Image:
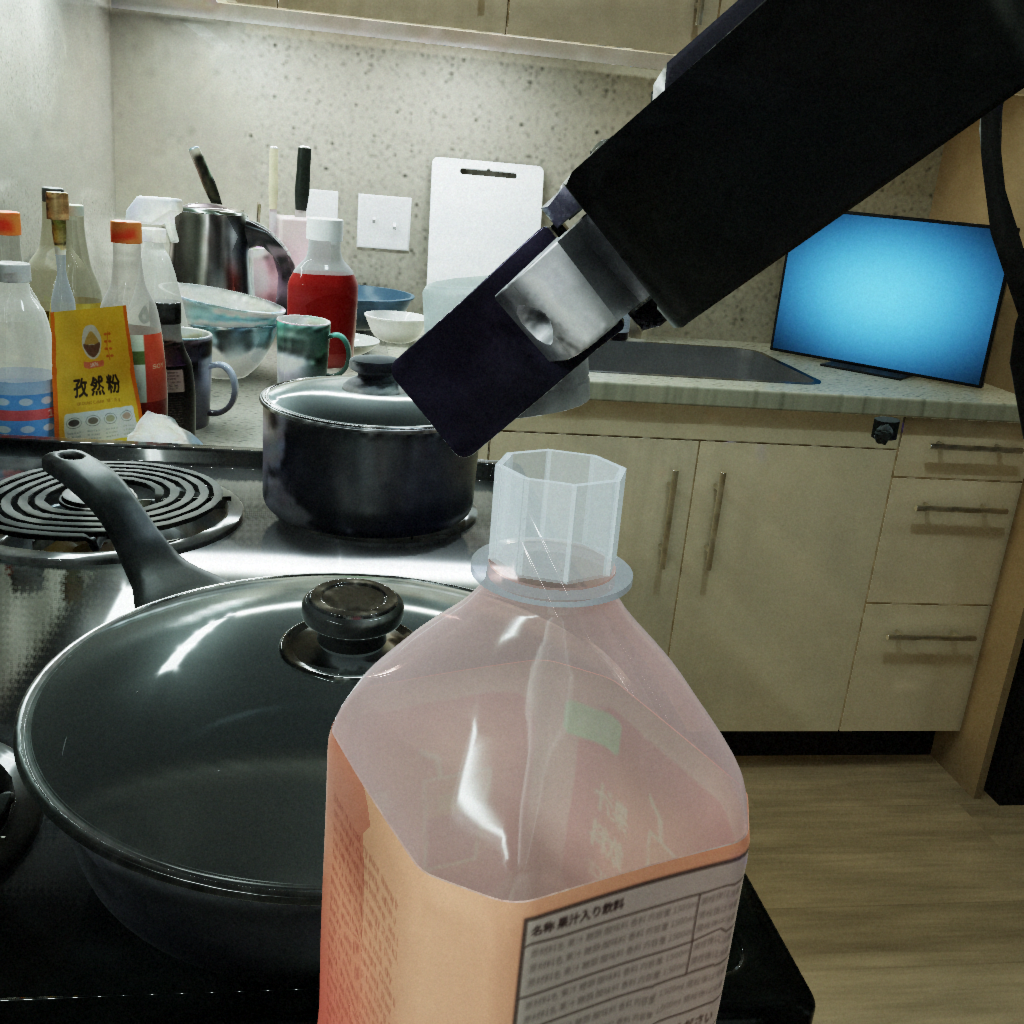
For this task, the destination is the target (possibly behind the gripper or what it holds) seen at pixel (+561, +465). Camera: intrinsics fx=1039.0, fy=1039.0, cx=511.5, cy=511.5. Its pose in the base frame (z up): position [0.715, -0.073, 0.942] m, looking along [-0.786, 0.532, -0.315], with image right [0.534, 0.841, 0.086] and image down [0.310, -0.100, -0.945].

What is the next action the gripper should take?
Tilt the held workpiece's back end 7 degrees to the right, pivoting on its leading end. Shift the held workpiece 11.3 mm to the right and 1.1 mm further from the camera. Then guide it straight on.
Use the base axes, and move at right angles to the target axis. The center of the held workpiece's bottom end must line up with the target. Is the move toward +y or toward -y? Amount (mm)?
+y, 9.9 mm
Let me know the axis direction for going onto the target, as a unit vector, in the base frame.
[0.00, 0.00, -1.00]
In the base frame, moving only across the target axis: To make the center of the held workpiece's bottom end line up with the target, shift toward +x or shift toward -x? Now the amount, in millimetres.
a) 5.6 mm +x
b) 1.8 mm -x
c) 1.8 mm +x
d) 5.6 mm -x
a
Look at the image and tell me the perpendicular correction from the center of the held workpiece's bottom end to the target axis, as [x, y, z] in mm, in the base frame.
[5.6, 9.9, 0.0]
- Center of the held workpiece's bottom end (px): (509, 402)
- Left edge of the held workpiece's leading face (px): (427, 405)
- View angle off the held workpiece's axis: 78 degrees
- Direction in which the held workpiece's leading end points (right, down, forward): [0.04, 0.95, 0.31]
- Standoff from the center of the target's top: 11.9 mm
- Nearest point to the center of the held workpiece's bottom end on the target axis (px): (567, 407)
